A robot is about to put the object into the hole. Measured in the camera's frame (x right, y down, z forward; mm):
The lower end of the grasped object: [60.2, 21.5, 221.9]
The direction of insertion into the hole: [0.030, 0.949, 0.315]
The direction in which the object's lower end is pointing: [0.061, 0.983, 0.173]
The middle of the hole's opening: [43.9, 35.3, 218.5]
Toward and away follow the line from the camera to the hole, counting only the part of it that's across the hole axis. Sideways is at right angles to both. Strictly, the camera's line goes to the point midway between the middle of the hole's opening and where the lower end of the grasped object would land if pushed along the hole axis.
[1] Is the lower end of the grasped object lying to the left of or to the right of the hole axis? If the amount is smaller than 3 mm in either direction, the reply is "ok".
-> Right

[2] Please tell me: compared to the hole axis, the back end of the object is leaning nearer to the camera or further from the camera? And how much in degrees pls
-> 8 degrees further

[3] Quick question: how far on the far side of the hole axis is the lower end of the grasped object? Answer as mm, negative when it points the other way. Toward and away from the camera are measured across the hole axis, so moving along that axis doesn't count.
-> 11.3

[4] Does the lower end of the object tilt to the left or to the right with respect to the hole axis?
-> Right
